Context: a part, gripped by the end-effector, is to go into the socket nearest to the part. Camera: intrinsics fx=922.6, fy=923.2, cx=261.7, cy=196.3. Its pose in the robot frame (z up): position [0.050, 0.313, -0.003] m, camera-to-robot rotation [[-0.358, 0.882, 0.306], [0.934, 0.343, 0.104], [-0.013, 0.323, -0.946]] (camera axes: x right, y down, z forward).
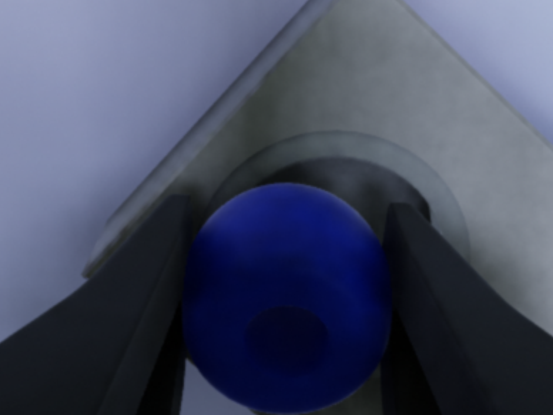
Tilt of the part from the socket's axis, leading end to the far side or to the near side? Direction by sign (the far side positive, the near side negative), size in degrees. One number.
-8
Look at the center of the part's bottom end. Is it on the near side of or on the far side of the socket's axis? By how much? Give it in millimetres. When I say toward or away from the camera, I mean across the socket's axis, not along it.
Near side, 3.3 mm
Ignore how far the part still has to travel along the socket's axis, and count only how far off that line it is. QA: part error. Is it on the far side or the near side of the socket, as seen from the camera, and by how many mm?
Near side, 3.3 mm
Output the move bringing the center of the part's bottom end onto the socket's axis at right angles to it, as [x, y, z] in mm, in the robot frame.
[0.0, 7.3, 0.0]
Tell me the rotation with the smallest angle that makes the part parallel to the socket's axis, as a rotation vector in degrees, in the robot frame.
[2, -8, 0]
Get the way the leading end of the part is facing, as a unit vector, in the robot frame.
[-0.14, -0.04, -0.99]
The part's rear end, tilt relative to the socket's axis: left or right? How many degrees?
Left, 1°
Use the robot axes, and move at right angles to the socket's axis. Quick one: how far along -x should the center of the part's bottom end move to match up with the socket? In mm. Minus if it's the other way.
0.0
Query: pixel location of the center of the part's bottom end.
[286, 255]
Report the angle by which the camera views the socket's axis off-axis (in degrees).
23°
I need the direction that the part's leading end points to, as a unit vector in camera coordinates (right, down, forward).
[0.02, -0.46, 0.89]
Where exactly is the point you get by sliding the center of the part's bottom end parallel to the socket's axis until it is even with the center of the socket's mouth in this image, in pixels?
[285, 247]
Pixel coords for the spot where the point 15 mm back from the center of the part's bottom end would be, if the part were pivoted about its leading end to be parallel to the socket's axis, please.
[287, 300]
